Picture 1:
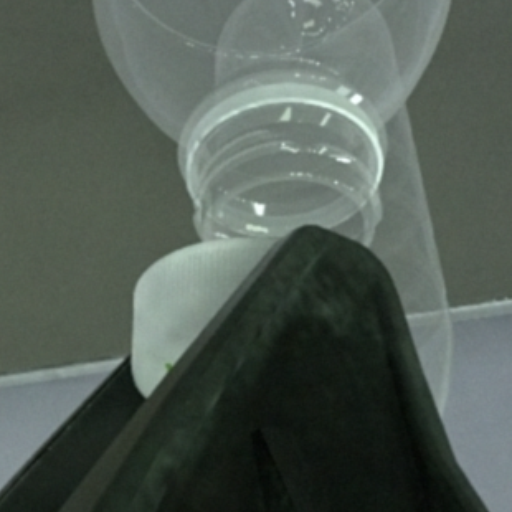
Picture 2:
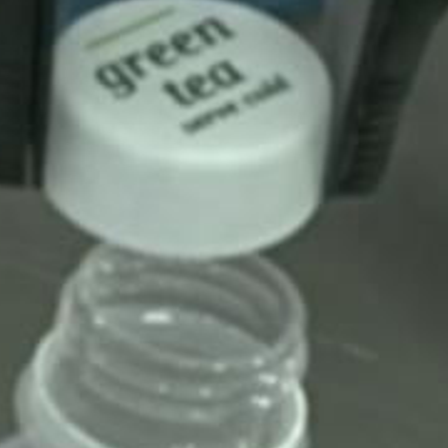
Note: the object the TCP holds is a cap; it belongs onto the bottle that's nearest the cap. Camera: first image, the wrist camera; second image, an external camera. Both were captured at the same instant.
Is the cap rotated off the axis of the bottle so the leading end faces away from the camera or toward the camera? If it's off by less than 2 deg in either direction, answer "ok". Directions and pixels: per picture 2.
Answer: Away
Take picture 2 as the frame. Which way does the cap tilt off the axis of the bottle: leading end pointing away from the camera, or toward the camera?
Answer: Away
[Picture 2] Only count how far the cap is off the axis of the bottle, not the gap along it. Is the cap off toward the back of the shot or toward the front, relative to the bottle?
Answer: Toward the back
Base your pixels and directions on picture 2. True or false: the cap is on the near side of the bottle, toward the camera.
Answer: False
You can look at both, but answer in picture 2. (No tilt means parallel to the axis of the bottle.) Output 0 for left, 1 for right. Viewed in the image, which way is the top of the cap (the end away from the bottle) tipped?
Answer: 0
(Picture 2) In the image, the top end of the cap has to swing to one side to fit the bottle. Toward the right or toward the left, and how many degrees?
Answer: Toward the right, 5°
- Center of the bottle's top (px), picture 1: (287, 234)
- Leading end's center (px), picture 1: (245, 301)
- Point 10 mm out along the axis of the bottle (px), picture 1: (291, 288)
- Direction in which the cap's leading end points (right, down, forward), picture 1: [0.05, -0.81, 0.59]
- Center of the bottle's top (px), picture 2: (191, 296)
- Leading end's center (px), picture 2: (178, 169)
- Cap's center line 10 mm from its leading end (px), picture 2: (188, 92)
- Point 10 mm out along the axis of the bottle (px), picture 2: (210, 219)
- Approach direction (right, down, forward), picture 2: [-0.18, 0.74, 0.64]
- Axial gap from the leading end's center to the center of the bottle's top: 12.2 mm
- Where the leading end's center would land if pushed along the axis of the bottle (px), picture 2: (156, 263)
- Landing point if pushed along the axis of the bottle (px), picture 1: (243, 234)
